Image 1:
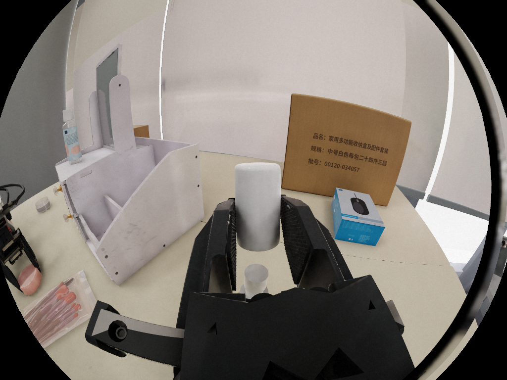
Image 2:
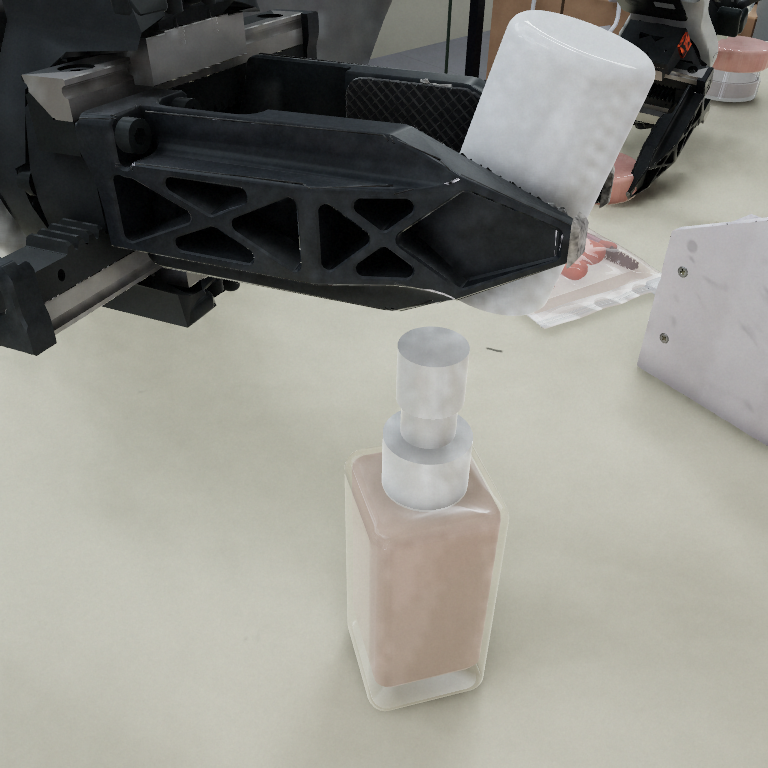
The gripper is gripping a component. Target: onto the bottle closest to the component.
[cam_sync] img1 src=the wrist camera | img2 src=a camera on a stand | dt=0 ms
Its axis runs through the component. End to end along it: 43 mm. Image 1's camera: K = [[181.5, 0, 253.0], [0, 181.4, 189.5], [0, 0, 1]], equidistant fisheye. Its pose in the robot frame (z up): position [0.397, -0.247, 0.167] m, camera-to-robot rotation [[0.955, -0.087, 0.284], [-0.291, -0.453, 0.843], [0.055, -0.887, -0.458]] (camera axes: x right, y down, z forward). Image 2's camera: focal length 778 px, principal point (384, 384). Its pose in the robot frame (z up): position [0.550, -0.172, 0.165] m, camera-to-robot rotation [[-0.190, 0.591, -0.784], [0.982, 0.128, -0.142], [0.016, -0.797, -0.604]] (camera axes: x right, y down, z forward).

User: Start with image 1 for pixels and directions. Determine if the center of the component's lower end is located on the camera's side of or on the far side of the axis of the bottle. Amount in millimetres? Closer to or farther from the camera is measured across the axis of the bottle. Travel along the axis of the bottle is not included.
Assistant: 9.0 mm to the far side
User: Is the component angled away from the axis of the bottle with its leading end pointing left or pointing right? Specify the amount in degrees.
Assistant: 5° right
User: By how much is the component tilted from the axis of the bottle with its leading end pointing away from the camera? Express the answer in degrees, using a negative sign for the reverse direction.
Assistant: -14
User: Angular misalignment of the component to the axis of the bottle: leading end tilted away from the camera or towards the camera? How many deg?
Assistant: 14° towards
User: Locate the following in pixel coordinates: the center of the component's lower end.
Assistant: (258, 240)
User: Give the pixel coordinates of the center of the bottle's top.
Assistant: (256, 271)
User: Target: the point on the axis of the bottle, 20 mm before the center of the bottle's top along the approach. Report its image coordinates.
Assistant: (259, 249)
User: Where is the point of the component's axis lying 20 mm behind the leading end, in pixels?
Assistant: (257, 207)
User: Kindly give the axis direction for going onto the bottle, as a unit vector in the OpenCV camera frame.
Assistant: [-0.06, 0.89, 0.46]
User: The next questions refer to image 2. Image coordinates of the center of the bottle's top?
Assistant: (433, 342)
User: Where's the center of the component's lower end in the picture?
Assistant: (484, 275)
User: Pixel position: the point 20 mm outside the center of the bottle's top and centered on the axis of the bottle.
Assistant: (439, 251)
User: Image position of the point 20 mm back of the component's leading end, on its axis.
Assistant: (527, 175)
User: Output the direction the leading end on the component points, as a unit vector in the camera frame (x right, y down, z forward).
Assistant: [-0.27, 0.73, 0.62]
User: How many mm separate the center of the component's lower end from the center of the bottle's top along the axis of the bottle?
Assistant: 17.6 mm
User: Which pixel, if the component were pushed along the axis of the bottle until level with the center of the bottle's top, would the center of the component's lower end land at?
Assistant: (476, 355)
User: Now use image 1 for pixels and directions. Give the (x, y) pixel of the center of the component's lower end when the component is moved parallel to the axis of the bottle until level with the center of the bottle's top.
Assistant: (256, 260)
